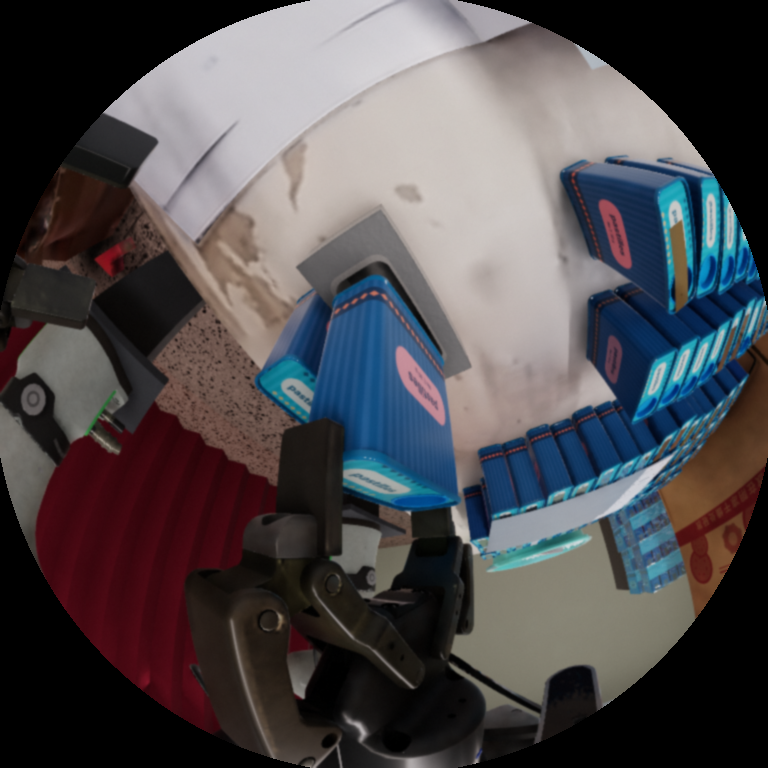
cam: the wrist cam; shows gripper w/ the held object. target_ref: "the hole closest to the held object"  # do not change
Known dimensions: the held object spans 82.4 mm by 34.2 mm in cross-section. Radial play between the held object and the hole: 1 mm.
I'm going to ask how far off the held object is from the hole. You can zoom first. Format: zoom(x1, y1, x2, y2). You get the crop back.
zoom(110, 190, 510, 590)
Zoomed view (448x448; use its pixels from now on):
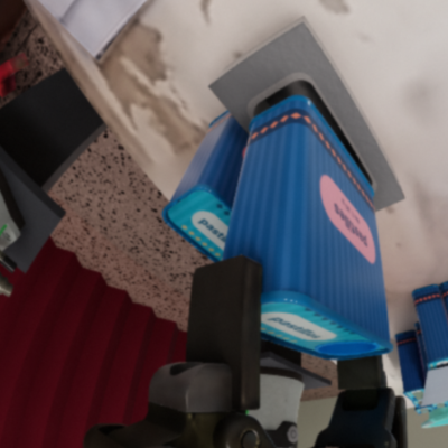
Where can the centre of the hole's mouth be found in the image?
x=317, y=150
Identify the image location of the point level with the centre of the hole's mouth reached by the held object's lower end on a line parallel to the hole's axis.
x=317, y=148
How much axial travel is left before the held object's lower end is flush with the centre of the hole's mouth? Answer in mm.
14 mm
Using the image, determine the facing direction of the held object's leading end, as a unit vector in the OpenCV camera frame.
[0.02, -0.80, 0.60]
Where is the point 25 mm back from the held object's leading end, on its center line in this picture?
x=318, y=197
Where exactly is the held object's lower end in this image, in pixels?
x=318, y=161
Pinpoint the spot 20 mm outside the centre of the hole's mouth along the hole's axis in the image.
x=319, y=170
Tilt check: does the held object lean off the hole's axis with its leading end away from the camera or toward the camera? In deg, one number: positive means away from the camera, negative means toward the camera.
-10
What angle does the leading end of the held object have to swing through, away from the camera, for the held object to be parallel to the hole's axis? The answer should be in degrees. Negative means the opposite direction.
+10
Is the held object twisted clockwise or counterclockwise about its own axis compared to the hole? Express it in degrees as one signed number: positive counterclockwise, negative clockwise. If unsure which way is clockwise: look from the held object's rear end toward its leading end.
+1
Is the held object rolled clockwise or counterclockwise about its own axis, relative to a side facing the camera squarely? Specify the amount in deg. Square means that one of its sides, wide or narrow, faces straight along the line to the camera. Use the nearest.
31 degrees counterclockwise
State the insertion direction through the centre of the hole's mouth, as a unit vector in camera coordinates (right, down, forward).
[0.00, -0.68, 0.73]
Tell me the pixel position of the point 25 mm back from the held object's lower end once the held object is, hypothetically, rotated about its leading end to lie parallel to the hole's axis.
x=319, y=190
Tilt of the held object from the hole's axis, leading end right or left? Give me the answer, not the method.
right
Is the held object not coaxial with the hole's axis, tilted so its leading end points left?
no
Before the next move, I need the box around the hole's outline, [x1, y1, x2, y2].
[253, 80, 371, 206]
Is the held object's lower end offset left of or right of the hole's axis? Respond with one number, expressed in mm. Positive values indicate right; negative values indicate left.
0
